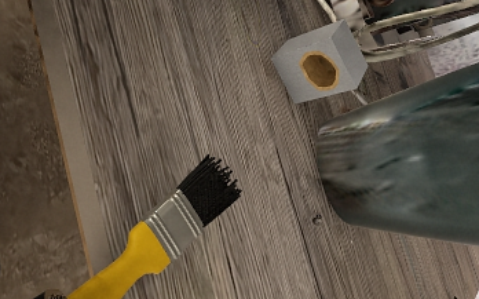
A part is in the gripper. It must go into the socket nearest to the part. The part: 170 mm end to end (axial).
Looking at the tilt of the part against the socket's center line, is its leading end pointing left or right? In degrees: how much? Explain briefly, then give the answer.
Leading end at (225, 173)
50 mm back along its center line: (164, 232)
If it were straight, that would be at (181, 232)
The difference has a component of 18.8 px left
At about 2.05 px/mm, that's 18.8 / 2.05 = 9.2 mm
Its back end leans asin(9.2 / 50) = 11° that way, so its leading end points right
So: right, 11°

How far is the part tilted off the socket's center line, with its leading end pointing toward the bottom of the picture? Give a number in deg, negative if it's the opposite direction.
-10

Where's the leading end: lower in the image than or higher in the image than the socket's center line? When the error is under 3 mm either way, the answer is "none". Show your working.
Leading end at (225, 173), socket at (320, 70)
Gap along the axis ≈ 176.0 mm
Pushed straight in, it lands at (314, 55)
Its miss has a component of 13.1 px toward the top of the picture
Scale that way ≈ 1.08 px/mm
Offset = 13.1 / 1.08 = 12.1 mm
So: higher
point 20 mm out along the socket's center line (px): (313, 80)
